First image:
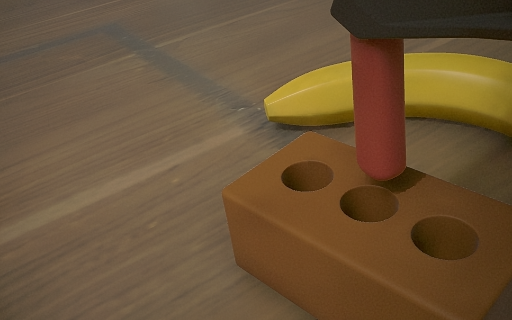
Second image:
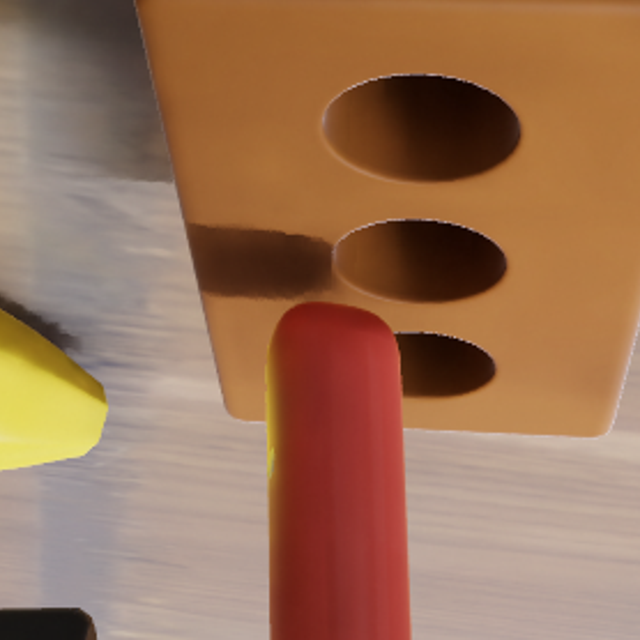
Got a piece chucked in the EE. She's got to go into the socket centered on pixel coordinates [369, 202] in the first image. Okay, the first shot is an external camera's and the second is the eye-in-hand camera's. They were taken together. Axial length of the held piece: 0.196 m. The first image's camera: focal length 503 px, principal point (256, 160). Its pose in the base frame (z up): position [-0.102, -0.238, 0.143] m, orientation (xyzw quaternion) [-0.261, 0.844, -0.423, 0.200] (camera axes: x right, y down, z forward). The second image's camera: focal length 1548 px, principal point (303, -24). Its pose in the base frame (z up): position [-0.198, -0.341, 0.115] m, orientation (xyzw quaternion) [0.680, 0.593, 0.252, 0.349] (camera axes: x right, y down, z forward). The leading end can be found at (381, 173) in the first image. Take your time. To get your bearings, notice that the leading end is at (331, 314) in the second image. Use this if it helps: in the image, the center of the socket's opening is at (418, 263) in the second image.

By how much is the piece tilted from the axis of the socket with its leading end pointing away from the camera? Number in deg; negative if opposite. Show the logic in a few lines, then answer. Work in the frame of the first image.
Leading end at (381, 173)
30 mm back along its center line: (384, 98)
If it were straight, that would be at (383, 98)
The difference has a component of 0.7 px closer to the camera
At about 1.49 px/mm, that's 0.7 / 1.49 = 0.5 mm
Its back end leans asin(0.5 / 30) = 1° that way, so its leading end points farther from the camera
=> 1
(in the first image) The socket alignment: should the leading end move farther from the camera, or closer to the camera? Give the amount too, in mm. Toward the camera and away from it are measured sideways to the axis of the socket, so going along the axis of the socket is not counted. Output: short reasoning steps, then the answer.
The first image: leading end at (381, 173), socket at (369, 202)
The second image: leading end at (331, 314), socket at (418, 263)
Let g be the gap along the axis, d the offset away from the first image's camera, and s the offset to the right in the first image
s ≈ 3.9 mm
In the first image it looks 10.5 mm out along the axis: 0.77 g + 0.64 d - 0.01 s = 10.5
In the second image it looks -9.8 mm across the axis (right is positive): -0.83 d - 0.55 s = -9.8
Solving: g = 6.0 mm, d = 9.2 mm
=> 9.2 mm closer
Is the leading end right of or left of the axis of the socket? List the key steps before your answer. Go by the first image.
Leading end at (381, 173), socket at (369, 202)
Gap along the axis ≈ 6.1 mm
Pushed straight in, it lands at (380, 187)
Its miss has a component of 11.4 px right
Scale that way ≈ 2.9 px/mm
Offset = 11.4 / 2.9 = 3.9 mm
=> Right
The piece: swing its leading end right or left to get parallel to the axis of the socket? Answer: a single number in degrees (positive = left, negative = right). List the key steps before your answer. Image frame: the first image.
Leading end at (381, 173)
30 mm back along its center line: (384, 98)
If it were straight, that would be at (383, 98)
The difference has a component of 0.7 px right
At about 3.22 px/mm, that's 0.7 / 3.22 = 0.2 mm
Its back end leans asin(0.2 / 30) = 0° that way
=> 0
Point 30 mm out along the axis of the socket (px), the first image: (370, 129)
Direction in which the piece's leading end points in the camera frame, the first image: [0.11, 0.81, 0.58]
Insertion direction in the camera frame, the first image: [0.12, 0.82, 0.56]
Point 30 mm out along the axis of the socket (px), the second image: (411, 521)
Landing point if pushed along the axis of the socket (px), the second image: (334, 267)
